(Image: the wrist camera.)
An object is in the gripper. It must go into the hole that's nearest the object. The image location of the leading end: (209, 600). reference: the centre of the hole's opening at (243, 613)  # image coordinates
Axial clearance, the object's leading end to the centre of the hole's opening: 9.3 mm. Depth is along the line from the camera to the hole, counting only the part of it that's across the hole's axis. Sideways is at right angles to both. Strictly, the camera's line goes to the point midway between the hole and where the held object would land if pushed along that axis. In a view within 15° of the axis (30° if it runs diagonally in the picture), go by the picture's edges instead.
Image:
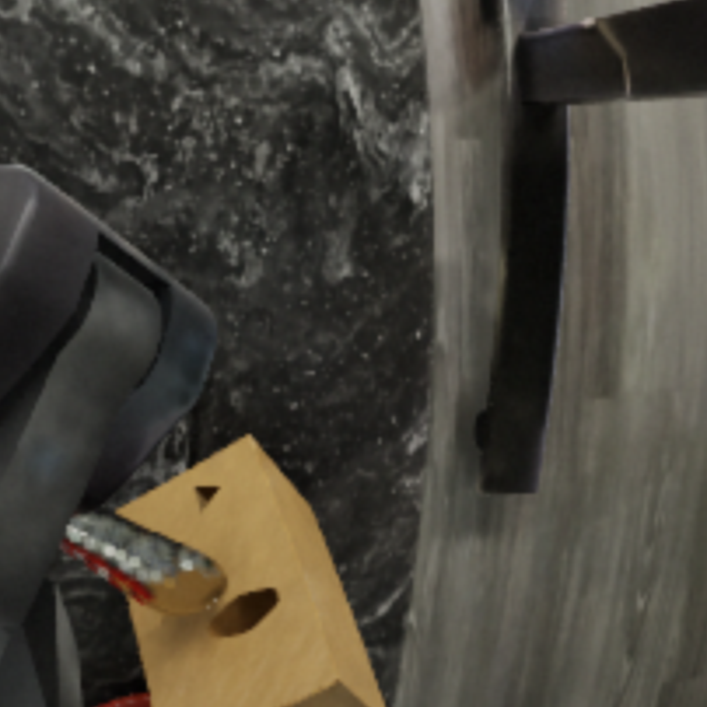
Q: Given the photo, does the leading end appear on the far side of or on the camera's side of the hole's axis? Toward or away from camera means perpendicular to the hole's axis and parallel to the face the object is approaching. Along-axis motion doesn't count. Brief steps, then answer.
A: Leading end at (209, 600), hole at (243, 613)
Gap along the axis ≈ 9.3 mm
Pushed straight in, it lands at (222, 611)
Its miss has a component of 17.0 px away from the camera
Scale that way ≈ 2.91 px/mm
Offset = 17.0 / 2.91 = 5.8 mm
=> far side

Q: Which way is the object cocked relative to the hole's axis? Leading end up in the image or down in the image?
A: up

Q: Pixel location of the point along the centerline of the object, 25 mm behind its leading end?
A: (162, 573)

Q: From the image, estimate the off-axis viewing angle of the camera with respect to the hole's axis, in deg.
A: 31

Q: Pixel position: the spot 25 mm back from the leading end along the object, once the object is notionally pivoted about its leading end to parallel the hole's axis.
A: (170, 567)
